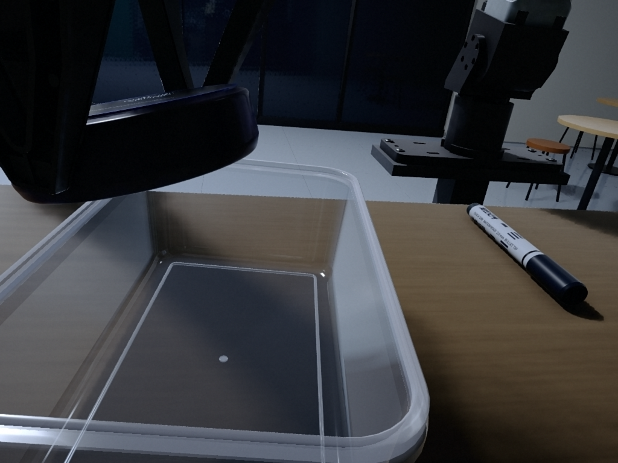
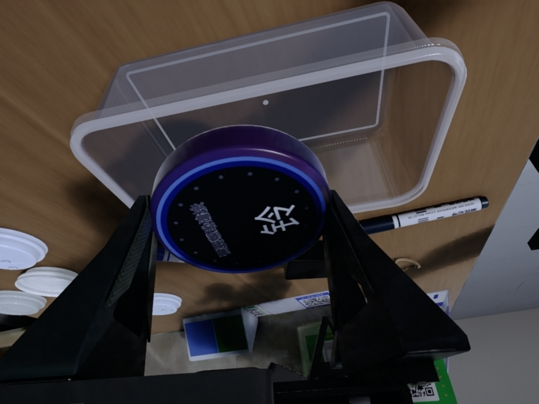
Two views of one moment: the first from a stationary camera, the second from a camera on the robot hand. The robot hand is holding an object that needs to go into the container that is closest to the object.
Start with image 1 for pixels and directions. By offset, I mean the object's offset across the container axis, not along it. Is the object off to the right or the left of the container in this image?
The left
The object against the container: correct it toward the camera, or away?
away
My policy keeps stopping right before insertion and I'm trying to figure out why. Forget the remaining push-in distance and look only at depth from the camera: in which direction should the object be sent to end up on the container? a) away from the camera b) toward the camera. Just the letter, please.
a
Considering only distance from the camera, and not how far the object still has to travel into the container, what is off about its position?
It is too close to the camera
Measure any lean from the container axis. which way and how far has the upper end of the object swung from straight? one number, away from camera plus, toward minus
+7.1°
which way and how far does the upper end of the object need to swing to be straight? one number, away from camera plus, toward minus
-7.1°
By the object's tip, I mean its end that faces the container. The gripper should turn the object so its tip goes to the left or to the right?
So the tip goes to the left.
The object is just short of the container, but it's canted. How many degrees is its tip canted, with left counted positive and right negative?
-13.6°
